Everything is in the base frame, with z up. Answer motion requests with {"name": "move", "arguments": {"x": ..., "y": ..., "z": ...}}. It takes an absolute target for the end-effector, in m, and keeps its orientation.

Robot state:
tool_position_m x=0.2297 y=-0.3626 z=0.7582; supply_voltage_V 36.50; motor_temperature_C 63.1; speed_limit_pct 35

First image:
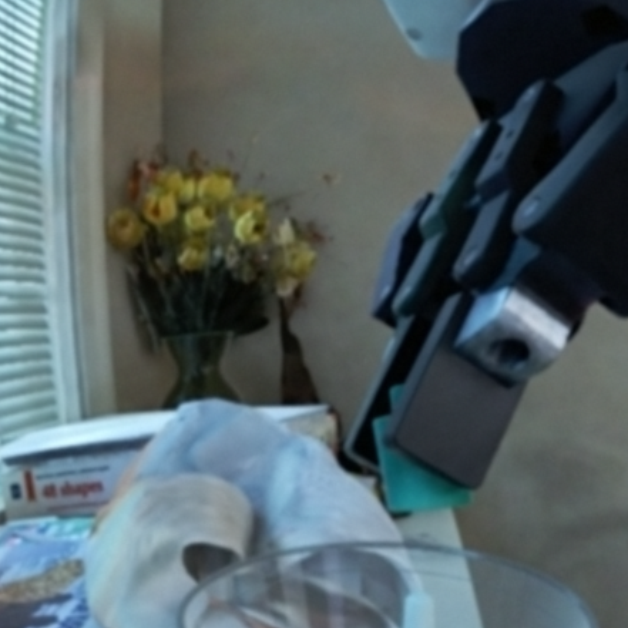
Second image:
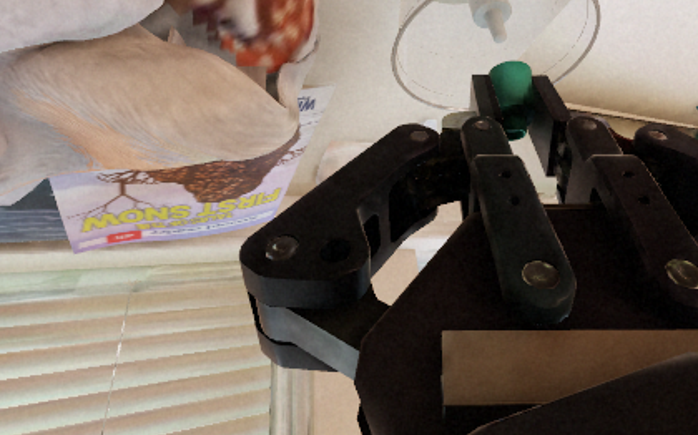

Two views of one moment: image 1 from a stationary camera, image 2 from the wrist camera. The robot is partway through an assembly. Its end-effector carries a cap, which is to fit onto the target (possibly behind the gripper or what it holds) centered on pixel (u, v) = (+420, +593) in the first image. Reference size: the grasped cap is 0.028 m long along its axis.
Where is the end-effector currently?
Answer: x=0.2297 y=-0.3626 z=0.7582
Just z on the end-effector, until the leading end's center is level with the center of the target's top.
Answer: {"name": "move", "arguments": {"x": 0.2297, "y": -0.3626, "z": 0.7391}}
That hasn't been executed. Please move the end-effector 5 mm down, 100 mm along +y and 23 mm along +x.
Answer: {"name": "move", "arguments": {"x": 0.2527, "y": -0.2626, "z": 0.7532}}
